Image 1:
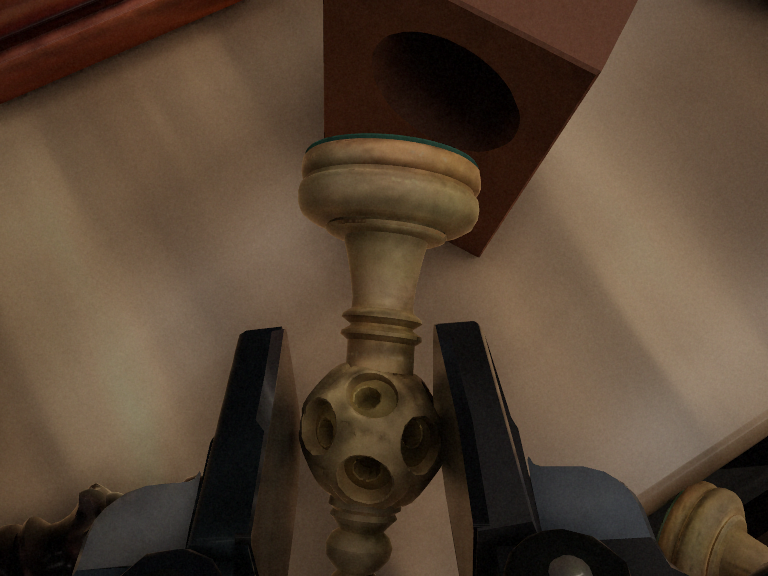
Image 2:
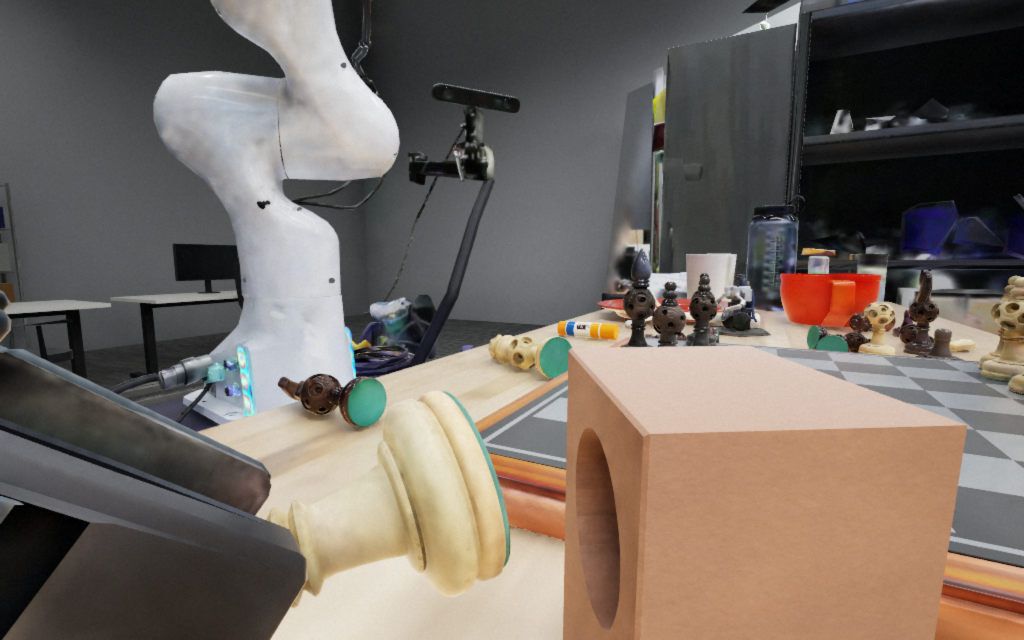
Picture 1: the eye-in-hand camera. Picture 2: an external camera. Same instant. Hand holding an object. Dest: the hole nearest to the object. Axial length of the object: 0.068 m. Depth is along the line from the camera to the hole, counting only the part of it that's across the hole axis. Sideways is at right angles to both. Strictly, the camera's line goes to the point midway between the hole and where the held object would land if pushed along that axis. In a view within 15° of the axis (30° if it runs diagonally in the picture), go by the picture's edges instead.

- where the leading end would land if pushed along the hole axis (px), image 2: (594, 472)
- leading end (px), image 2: (470, 476)
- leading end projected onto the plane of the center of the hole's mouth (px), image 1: (448, 68)
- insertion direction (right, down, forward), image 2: [1.00, -0.01, 0.07]
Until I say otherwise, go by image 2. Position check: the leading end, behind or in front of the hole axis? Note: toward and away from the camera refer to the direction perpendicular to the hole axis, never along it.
in front
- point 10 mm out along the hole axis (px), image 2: (531, 523)
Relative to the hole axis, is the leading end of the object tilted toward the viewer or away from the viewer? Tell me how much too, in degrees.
away, 17 deg
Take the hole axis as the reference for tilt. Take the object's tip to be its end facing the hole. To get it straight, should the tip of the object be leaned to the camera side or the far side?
Lean it 17° to the camera side.
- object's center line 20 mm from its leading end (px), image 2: (339, 531)
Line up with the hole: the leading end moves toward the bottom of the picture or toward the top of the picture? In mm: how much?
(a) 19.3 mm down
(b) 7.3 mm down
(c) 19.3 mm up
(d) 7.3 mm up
b
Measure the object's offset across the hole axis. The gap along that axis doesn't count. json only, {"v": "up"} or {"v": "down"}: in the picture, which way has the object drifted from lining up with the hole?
{"v": "up"}
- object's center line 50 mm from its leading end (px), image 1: (364, 491)
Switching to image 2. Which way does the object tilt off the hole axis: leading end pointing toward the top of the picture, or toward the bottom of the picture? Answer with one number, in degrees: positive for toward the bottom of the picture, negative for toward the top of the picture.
-20
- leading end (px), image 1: (391, 162)
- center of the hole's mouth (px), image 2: (593, 521)
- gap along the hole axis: 19.7 mm
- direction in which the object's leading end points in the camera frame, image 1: [0.08, -0.99, 0.12]
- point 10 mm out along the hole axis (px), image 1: (416, 140)
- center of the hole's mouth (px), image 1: (442, 96)
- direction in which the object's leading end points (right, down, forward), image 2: [0.87, -0.23, 0.44]
